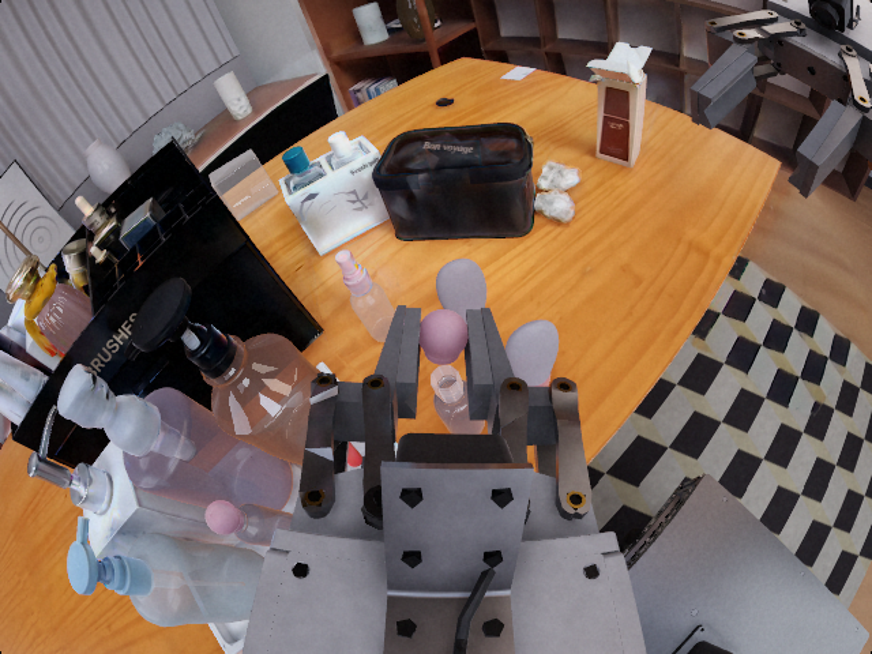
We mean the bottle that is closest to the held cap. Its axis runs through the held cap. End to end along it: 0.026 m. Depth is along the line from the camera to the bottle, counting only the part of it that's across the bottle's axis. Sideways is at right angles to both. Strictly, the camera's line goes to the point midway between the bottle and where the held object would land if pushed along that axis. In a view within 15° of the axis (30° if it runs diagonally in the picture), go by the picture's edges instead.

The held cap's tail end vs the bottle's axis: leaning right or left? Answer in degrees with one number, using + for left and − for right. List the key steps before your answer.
Leading end at (442, 350)
20 mm back along its center line: (443, 325)
If it were straight, that would be at (433, 330)
The difference has a component of 11.6 px right
At about 2.06 px/mm, that's 11.6 / 2.06 = 5.6 mm
Its tail end leans asin(5.6 / 20) = 16° that way, so its leading end points left
=> -16
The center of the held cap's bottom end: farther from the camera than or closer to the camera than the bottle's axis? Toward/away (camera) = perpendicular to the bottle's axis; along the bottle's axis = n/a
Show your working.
Leading end at (442, 350), bottle at (444, 377)
Gap along the axis ≈ 36.6 mm
Pushed straight on, it lands at (454, 379)
Its miss has a component of 6.2 px closer to the camera
Scale that way ≈ 1.44 px/mm
Offset = 6.2 / 1.44 = 4.3 mm
=> Closer
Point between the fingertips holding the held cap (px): (443, 327)
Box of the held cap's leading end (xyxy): [424, 336, 460, 365]
